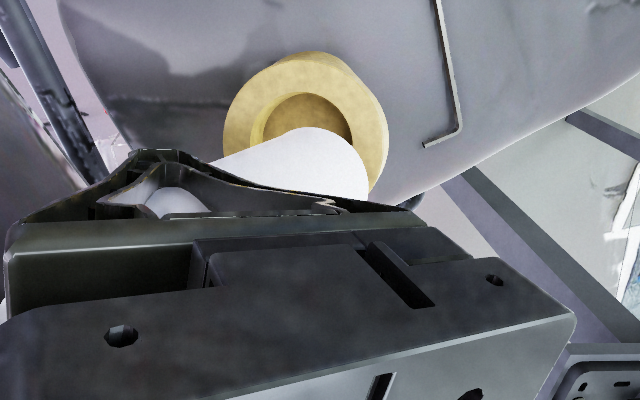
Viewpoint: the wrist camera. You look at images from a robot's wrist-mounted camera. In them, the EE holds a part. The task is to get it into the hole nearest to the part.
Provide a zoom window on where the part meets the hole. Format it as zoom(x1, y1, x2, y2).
zoom(160, 60, 430, 330)
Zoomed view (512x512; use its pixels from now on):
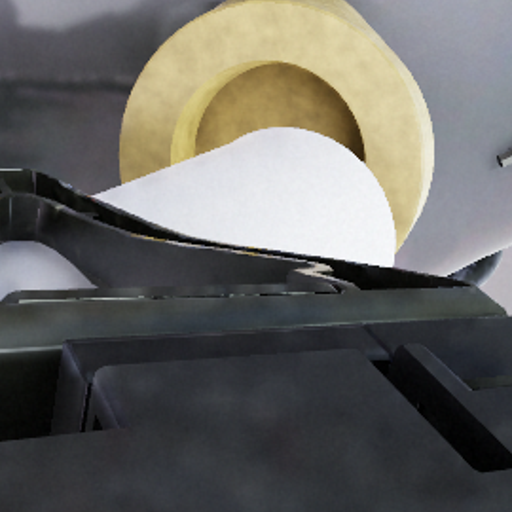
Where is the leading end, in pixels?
[292, 234]
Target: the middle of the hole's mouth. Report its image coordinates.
[265, 163]
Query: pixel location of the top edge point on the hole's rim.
[265, 59]
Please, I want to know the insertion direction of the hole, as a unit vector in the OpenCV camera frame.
[0.21, -0.19, 0.96]
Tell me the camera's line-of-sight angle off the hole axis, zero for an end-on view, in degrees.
15°
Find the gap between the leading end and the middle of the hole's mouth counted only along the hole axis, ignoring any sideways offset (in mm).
21 mm
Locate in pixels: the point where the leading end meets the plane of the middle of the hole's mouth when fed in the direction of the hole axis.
[310, 222]
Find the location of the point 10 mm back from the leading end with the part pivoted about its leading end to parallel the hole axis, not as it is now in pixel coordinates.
[283, 241]
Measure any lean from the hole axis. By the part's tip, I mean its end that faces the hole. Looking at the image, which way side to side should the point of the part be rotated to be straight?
Left
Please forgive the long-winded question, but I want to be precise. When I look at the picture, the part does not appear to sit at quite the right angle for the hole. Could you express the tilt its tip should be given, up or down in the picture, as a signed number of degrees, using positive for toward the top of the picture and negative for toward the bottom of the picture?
-7°
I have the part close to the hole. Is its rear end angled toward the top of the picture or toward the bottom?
Bottom
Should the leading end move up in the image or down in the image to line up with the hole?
up
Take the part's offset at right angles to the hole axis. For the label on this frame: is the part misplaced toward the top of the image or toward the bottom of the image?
Bottom
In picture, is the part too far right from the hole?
Yes
